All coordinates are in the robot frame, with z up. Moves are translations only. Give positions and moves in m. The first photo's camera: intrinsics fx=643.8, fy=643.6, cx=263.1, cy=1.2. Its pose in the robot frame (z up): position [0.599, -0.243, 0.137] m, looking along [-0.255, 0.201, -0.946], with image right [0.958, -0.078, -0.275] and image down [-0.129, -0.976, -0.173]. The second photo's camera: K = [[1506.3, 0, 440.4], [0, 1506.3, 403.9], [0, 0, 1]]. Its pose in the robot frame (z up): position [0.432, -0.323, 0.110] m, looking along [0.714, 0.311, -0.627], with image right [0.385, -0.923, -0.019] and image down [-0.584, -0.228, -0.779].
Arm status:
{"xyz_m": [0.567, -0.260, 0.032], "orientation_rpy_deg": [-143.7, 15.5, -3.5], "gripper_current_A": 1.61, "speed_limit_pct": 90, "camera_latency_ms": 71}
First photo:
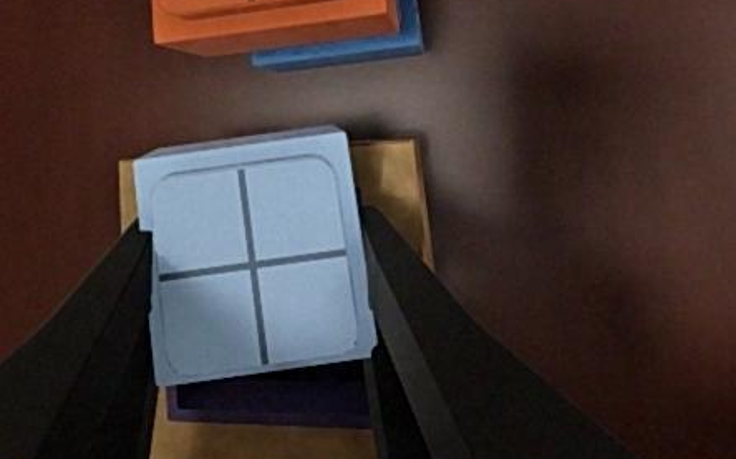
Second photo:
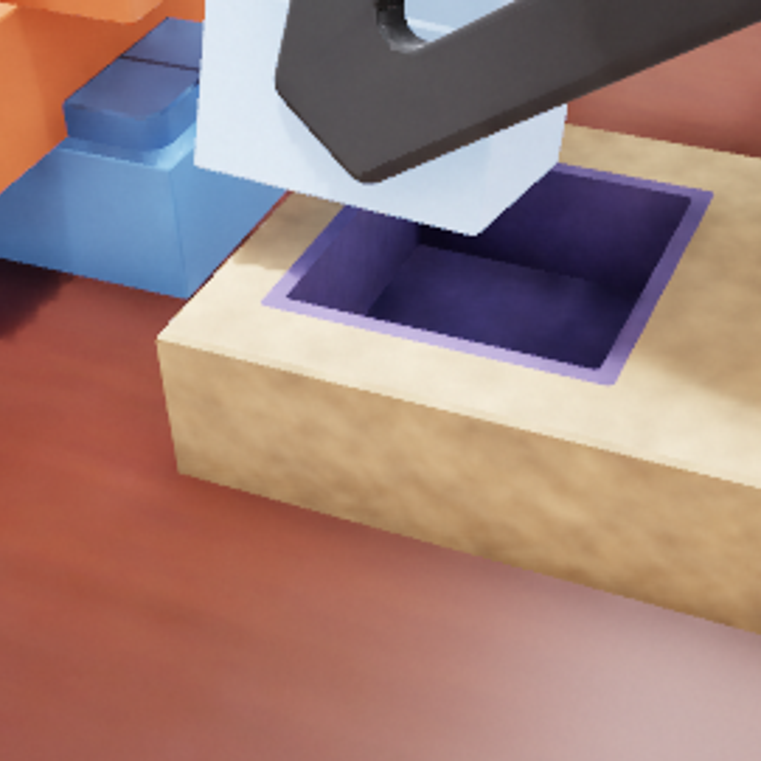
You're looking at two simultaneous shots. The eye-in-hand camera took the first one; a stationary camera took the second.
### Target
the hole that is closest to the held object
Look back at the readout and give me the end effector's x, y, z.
[0.567, -0.260, 0.032]
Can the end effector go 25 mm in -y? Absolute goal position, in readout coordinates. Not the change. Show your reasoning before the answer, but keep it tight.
Now at [0.567, -0.260, 0.032]
Move by [0.000, -0.025, 0.000]
x: 0.567 + 0.000 = 0.567
y: -0.260 - 0.025 = -0.285
z: 0.032 + 0.000 = 0.032
=> [0.567, -0.285, 0.032]
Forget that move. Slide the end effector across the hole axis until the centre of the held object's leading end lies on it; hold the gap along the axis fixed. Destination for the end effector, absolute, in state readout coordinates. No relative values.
[0.565, -0.274, 0.032]
